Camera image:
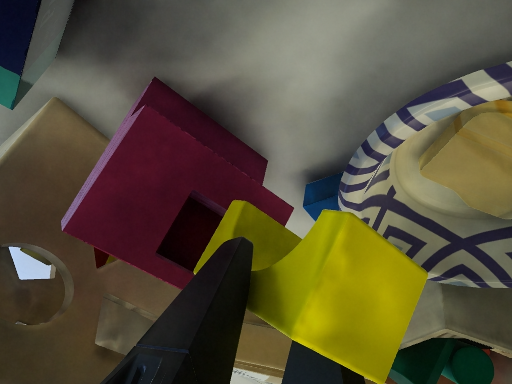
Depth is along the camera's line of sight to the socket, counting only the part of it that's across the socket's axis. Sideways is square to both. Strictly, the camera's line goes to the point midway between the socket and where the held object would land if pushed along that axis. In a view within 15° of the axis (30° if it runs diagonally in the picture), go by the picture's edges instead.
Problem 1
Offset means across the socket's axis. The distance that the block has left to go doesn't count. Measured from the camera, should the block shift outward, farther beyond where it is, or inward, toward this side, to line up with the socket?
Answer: Inward
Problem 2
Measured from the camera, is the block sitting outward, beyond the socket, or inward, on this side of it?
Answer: Outward
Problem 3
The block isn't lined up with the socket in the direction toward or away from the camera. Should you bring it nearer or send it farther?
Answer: Nearer
